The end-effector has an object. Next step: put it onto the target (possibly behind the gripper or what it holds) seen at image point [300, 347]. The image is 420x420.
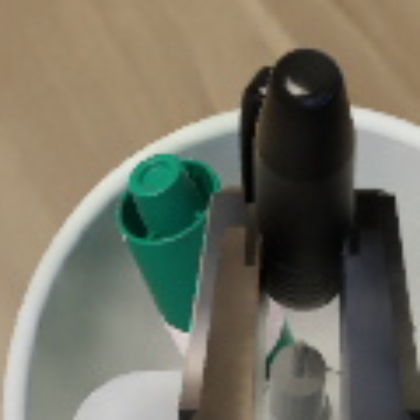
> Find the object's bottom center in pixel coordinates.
(303, 265)

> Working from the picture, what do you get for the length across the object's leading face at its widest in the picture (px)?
91 px

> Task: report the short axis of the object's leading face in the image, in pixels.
89 px

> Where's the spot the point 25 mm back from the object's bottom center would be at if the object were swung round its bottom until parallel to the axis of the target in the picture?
(307, 186)

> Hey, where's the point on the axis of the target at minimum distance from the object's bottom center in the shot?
(303, 288)

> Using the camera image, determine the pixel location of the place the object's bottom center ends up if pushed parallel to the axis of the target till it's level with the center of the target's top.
(300, 325)

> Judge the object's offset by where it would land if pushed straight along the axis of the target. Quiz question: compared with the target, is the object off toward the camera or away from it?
Away from it

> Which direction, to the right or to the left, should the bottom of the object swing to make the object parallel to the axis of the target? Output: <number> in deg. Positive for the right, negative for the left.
-1
